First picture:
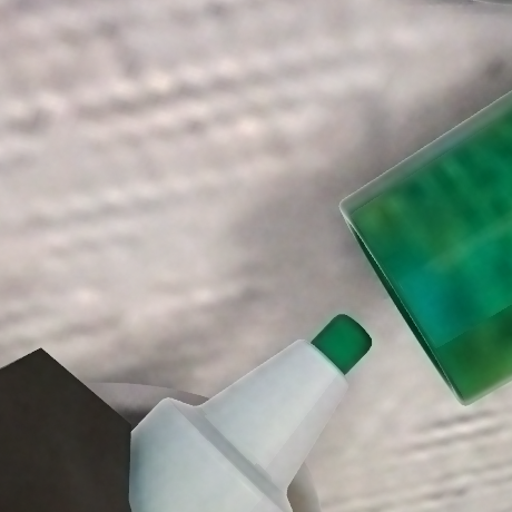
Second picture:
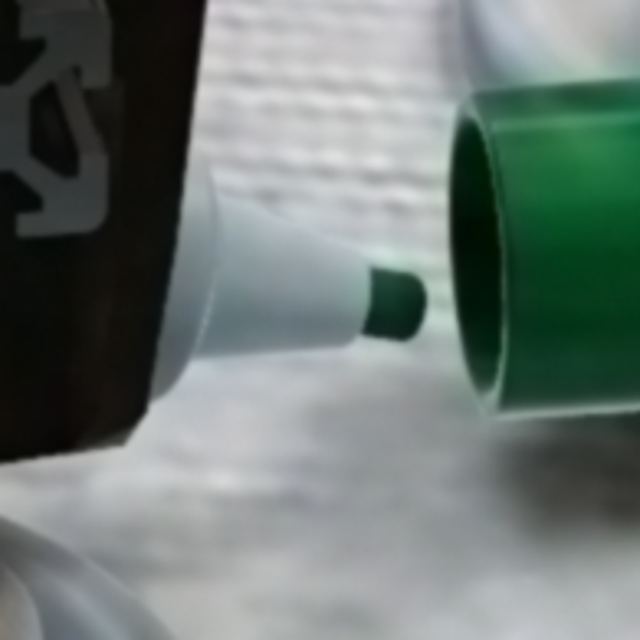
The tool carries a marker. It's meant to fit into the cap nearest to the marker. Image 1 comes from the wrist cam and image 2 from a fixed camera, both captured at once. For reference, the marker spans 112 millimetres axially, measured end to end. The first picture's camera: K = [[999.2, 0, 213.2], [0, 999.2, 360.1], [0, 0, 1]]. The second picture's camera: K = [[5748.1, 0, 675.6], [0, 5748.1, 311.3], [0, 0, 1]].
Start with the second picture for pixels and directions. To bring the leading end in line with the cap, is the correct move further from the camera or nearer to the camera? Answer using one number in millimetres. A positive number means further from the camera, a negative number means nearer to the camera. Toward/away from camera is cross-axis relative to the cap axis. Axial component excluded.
0
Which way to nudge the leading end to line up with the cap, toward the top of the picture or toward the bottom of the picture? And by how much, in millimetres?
up, 3 mm
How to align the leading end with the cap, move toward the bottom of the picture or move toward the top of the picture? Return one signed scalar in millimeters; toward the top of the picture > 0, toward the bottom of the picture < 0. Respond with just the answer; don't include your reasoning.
3
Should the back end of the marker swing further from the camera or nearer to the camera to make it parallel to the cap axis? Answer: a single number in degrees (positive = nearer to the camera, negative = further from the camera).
-13
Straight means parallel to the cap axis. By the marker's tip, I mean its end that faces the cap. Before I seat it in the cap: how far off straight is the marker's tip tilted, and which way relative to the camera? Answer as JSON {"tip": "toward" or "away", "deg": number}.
{"tip": "away", "deg": 13}
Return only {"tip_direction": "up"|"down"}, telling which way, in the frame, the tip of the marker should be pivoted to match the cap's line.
{"tip_direction": "up"}
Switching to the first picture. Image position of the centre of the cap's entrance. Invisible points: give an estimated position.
(399, 306)
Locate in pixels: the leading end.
(358, 326)
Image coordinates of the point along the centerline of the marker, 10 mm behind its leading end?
(266, 423)
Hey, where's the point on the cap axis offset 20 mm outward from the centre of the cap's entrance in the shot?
(166, 447)
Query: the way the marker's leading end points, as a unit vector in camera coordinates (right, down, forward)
[0.69, -0.72, 0.02]
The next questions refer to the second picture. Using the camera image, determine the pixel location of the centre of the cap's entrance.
(476, 255)
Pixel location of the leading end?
(417, 308)
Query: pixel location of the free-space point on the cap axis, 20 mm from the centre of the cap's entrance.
(87, 281)
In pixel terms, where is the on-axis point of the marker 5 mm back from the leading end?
(327, 295)
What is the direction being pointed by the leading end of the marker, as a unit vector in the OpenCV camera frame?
[0.90, 0.14, 0.42]
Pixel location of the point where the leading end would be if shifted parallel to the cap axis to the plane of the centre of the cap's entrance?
(480, 304)
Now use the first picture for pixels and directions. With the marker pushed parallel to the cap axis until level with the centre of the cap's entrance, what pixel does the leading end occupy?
(396, 303)
